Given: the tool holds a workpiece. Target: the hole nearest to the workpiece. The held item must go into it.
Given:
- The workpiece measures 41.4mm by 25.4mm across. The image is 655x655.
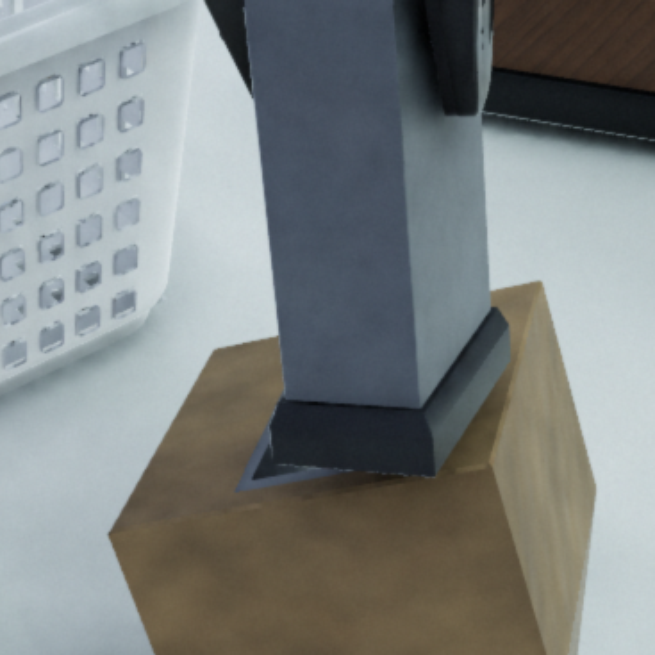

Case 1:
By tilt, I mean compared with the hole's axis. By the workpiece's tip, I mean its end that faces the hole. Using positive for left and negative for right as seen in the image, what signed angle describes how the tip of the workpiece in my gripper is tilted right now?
11°
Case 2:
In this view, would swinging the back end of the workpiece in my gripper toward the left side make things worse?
No
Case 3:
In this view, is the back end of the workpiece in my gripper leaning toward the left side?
No
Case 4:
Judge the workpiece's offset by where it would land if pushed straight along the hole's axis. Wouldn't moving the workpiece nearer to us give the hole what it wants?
No
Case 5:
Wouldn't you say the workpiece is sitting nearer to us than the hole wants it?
Yes
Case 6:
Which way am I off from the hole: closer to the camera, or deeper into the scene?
Closer to the camera.
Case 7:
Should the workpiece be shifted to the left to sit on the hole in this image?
Yes
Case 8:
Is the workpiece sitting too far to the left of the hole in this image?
No
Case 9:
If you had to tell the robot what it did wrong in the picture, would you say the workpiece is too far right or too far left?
I'd say it's too far right.
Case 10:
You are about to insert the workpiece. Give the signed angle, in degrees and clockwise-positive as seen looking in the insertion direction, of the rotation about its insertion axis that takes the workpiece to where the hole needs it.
-8°
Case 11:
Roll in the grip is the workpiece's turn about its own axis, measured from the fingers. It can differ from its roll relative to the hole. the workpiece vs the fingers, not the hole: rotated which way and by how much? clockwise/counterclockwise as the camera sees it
clockwise, 7°
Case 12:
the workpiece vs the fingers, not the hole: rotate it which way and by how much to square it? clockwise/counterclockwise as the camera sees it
counterclockwise, 7°
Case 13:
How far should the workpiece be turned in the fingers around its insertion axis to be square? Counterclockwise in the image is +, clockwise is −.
7°
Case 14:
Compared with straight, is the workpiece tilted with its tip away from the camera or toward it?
It's tilted with its tip away from the camera.
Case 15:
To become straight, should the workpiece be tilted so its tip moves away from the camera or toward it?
It should be tilted so its tip moves toward the camera.
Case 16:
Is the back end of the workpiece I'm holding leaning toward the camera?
Yes.
